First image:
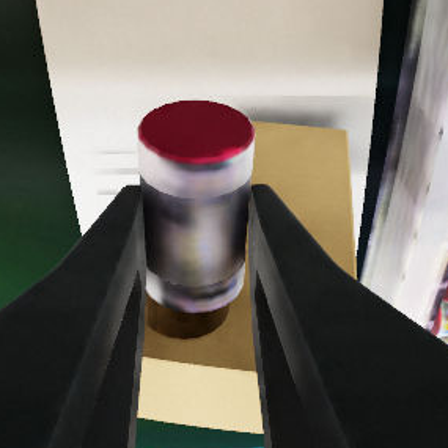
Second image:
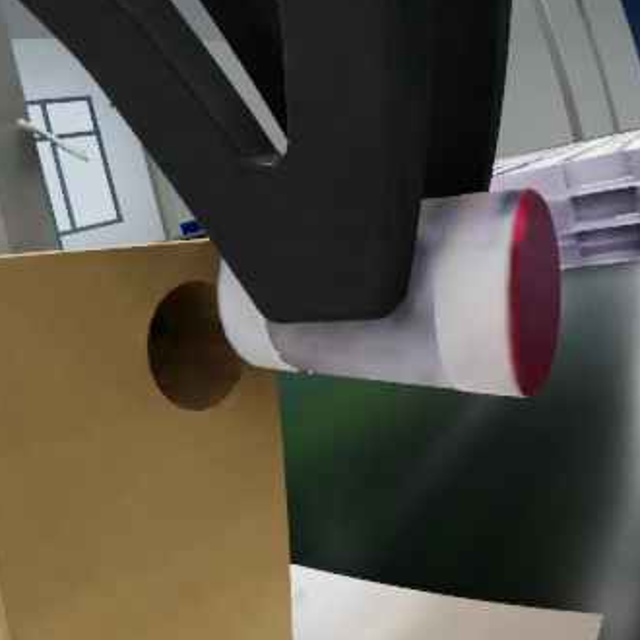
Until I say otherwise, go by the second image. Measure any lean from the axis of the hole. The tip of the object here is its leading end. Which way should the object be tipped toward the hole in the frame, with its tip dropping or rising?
dropping

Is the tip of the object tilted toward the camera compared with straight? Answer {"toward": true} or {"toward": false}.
{"toward": true}

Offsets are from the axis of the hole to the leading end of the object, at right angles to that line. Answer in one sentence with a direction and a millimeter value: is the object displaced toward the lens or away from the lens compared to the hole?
It is displaced 3 mm toward the lens.

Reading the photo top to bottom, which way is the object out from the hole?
Toward the top
